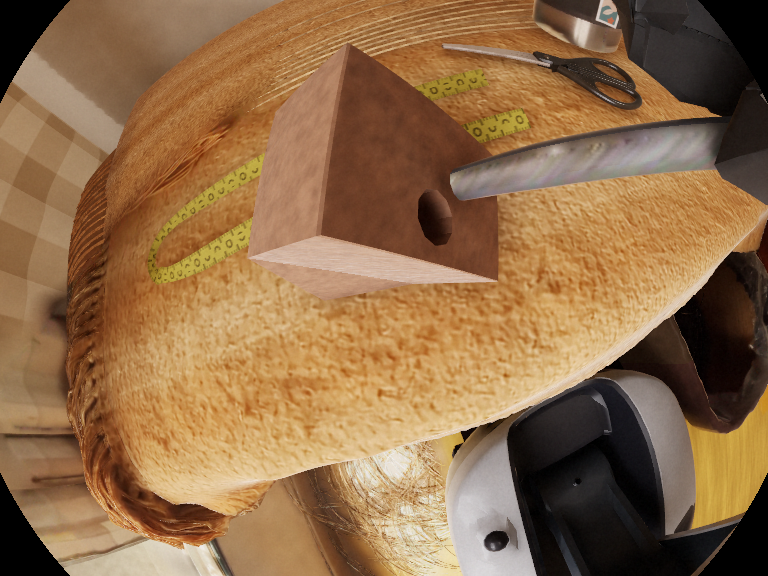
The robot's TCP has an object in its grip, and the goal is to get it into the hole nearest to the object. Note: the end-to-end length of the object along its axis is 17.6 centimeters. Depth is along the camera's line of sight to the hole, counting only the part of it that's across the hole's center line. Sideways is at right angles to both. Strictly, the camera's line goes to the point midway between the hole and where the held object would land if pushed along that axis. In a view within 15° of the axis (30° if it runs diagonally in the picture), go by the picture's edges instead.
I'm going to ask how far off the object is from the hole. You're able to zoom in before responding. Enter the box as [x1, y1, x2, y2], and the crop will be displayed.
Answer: [390, 70, 580, 260]
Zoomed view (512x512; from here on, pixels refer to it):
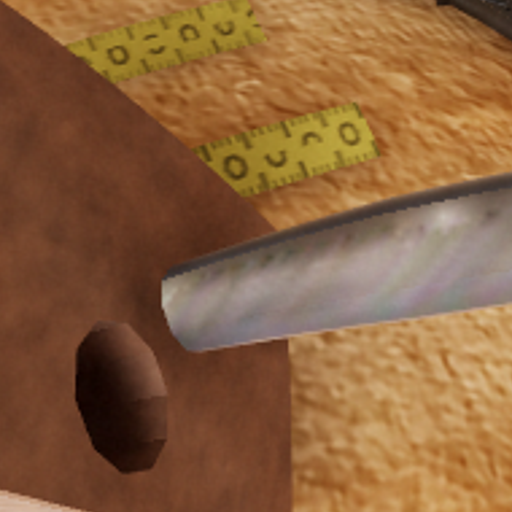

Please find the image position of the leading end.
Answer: [186, 309]

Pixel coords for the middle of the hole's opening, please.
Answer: [125, 396]

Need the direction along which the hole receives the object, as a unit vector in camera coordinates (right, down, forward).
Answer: [-0.69, 0.01, 0.72]

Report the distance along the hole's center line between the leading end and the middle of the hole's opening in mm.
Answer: 4.2 mm

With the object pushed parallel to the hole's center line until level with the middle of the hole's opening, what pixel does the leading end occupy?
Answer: [154, 317]

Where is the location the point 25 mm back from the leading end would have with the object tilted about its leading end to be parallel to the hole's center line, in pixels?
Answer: [404, 261]

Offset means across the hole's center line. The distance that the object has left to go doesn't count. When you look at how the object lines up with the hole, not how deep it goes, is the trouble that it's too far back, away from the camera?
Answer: Yes

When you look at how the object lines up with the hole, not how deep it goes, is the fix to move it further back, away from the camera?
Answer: No

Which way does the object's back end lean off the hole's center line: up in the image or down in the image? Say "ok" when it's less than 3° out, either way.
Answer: ok

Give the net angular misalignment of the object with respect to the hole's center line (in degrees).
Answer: 1°
